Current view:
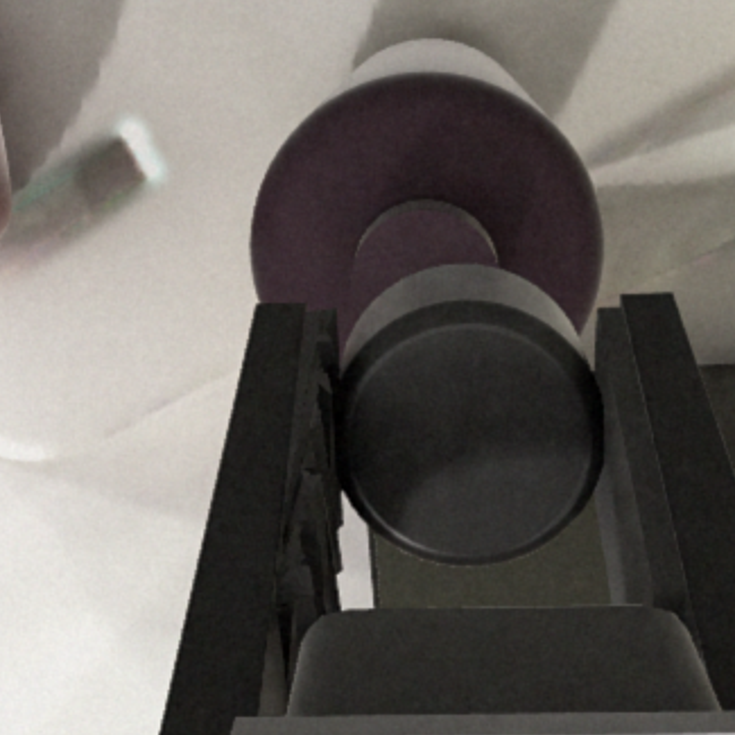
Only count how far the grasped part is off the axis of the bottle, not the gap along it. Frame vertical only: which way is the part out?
Toward the bottom
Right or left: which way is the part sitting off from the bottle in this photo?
right
